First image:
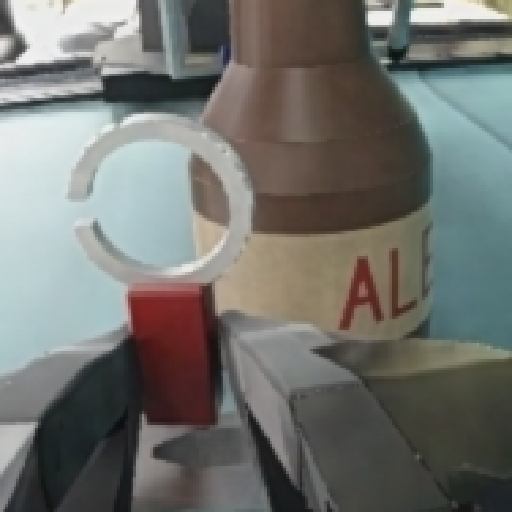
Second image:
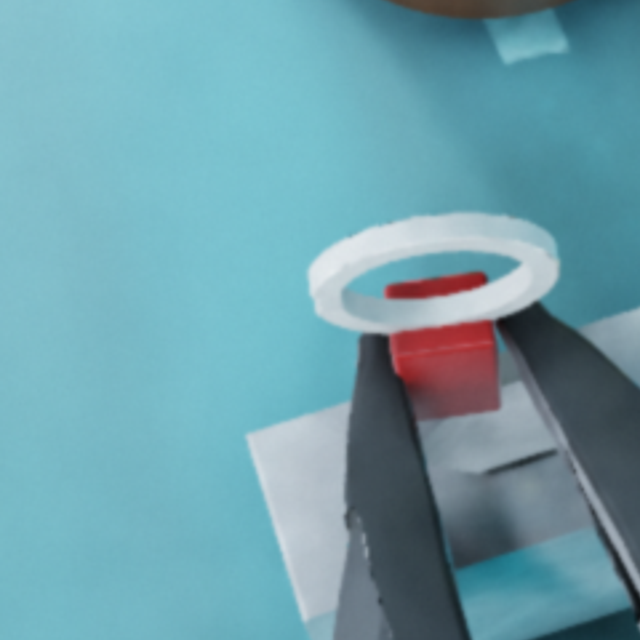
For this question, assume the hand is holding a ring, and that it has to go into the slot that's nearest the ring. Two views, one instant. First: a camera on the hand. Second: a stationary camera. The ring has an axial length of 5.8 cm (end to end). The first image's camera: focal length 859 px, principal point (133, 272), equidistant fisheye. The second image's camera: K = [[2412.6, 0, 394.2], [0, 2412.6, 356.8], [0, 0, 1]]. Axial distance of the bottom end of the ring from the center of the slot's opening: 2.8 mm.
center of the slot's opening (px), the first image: (230, 445)
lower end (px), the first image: (185, 412)
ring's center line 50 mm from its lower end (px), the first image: (153, 161)
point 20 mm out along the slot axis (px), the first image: (222, 351)
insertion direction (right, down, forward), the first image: [0.12, 0.91, 0.40]
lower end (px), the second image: (450, 382)
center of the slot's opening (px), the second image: (521, 423)
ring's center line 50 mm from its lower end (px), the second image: (429, 252)
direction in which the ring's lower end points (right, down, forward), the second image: [0.07, 0.33, 0.94]
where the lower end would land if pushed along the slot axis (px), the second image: (451, 389)
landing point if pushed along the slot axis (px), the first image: (187, 424)

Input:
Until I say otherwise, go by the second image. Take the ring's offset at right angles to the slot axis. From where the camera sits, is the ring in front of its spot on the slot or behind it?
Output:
behind

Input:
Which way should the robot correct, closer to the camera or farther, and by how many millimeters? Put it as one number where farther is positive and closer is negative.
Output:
-6 mm

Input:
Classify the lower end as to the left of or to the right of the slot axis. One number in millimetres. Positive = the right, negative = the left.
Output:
-9

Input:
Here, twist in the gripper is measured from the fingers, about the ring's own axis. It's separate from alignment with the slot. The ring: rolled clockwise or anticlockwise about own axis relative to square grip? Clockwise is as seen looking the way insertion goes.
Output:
clockwise

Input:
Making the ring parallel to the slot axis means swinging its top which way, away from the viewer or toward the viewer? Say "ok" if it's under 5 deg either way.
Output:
ok

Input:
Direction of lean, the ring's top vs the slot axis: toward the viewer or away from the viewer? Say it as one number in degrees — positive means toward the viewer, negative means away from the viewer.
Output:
+2
